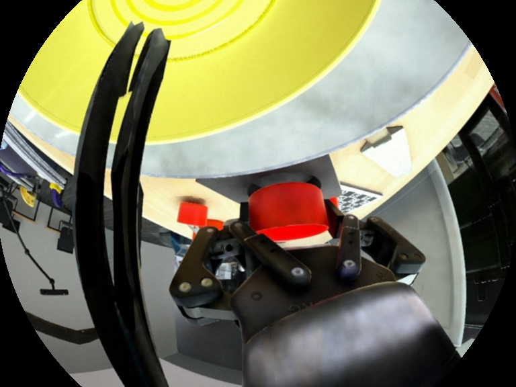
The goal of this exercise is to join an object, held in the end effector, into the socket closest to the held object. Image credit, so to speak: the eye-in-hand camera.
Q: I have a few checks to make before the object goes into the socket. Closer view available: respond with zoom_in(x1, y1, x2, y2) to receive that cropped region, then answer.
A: zoom_in(210, 130, 370, 290)
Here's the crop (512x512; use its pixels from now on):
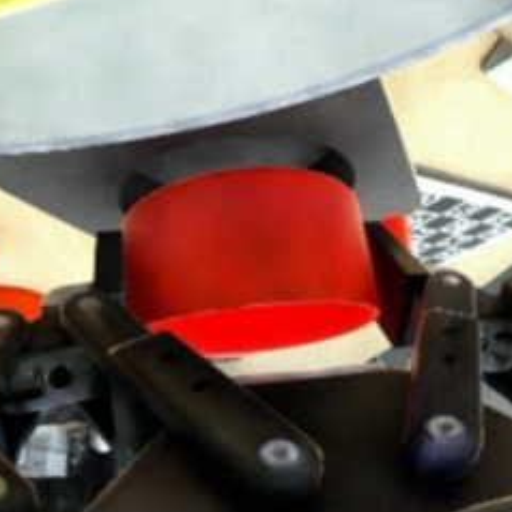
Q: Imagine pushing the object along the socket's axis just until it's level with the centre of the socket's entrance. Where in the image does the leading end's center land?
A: (235, 184)
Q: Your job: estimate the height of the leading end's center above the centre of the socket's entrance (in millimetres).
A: 11.1 mm
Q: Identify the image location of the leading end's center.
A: (239, 217)
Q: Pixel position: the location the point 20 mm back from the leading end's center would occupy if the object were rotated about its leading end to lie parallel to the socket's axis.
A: (245, 281)
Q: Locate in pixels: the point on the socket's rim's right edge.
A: (354, 184)
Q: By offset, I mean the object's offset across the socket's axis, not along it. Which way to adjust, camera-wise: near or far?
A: Far.
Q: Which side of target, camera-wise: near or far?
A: Near.
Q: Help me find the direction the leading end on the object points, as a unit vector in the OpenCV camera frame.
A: [-0.05, -0.91, 0.41]
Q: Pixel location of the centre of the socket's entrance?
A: (237, 197)
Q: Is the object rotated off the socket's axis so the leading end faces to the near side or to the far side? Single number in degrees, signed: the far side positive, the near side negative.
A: -1
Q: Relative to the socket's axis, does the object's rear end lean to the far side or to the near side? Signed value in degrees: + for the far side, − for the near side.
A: 1
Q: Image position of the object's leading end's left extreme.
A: (125, 230)
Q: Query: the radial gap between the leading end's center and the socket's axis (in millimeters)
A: 9.7 mm
